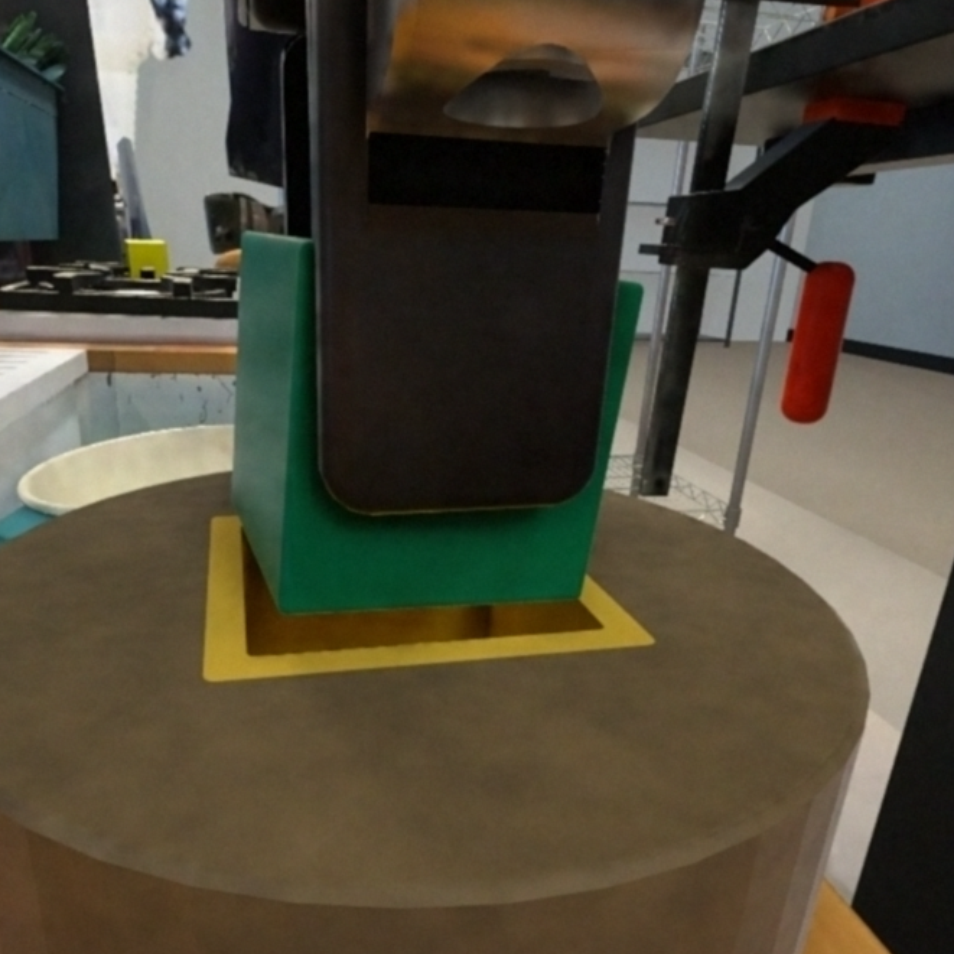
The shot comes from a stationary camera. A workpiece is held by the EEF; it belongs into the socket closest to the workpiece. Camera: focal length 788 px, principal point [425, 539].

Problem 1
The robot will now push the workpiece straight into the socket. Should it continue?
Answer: Not yet. Swing the workpiece's upper end 5° to the left, pivoting on its bottom. Twist it 7° clockwise, as seen from its upper end. Move the workpiece 0.9 mm to the right and 1.6 mm nearer to the camera. Then slide it straight in.

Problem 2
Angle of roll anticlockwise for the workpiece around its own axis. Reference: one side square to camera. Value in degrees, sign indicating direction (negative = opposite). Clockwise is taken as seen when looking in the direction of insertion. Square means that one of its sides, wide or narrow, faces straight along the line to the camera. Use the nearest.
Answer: 21

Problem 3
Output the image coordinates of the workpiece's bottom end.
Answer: [391, 548]

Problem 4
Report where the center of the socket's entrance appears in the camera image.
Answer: [399, 570]

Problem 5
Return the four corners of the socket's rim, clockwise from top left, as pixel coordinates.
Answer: [240, 524], [497, 514], [607, 629], [246, 657]

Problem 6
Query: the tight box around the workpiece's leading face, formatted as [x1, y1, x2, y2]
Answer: [230, 503, 583, 618]

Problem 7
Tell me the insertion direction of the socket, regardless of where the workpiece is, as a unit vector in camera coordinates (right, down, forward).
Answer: [-0.04, 0.93, 0.36]

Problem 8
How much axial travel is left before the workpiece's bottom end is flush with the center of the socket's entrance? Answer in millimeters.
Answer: 1.7 mm

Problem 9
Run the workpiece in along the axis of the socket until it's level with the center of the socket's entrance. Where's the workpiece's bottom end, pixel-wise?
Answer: [391, 563]
